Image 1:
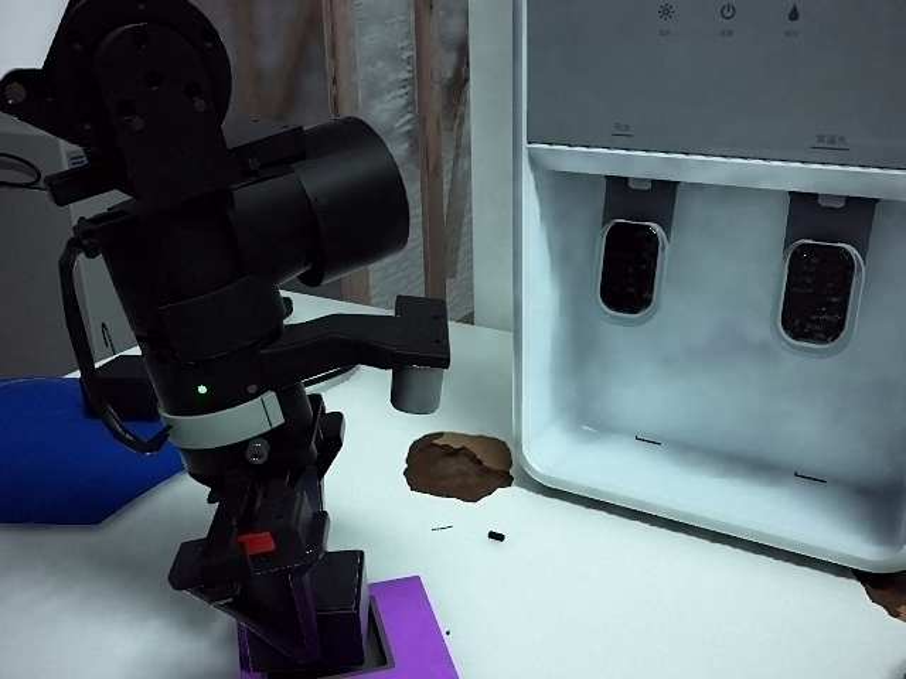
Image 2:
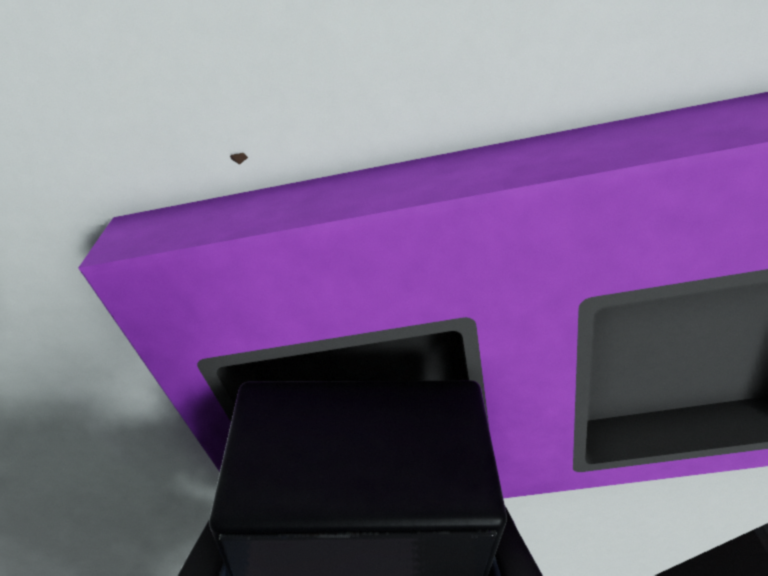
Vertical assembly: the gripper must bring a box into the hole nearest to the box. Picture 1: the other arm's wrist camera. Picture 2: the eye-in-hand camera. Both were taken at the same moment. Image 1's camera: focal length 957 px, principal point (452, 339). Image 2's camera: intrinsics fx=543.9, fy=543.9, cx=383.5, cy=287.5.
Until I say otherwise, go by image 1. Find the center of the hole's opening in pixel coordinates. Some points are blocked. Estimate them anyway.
(322, 640)
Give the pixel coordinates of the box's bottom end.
(313, 636)
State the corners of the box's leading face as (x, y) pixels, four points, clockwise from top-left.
(266, 607), (369, 600), (364, 667), (250, 675)
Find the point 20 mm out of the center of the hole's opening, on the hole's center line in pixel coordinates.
(319, 604)
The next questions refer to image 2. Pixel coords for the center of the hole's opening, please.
(363, 429)
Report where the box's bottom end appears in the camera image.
(361, 448)
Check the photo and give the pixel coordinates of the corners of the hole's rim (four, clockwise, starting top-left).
(213, 368), (461, 329), (483, 477), (291, 502)
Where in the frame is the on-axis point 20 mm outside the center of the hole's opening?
(362, 512)
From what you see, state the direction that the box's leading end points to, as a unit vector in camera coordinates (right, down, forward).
[-0.02, -0.65, 0.76]
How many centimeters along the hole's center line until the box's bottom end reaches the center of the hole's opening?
0.23 cm
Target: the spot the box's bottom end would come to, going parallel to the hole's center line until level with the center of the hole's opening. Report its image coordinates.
(361, 440)
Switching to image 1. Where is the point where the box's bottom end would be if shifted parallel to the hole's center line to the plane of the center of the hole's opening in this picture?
(313, 640)
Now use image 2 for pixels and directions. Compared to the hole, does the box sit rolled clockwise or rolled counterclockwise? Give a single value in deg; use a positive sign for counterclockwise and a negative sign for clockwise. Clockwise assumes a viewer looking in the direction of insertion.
-12.4
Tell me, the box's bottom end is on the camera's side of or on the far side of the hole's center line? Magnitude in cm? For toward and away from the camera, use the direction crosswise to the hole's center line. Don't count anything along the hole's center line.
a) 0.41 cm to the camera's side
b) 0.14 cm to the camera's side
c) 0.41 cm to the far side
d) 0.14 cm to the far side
c
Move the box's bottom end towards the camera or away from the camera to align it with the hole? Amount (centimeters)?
Towards, 0.41 cm
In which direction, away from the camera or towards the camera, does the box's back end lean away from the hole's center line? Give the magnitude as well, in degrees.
Away, 1.5°
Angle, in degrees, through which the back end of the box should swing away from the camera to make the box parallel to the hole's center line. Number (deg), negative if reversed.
-1.5
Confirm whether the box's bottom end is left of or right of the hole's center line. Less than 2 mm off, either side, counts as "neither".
neither
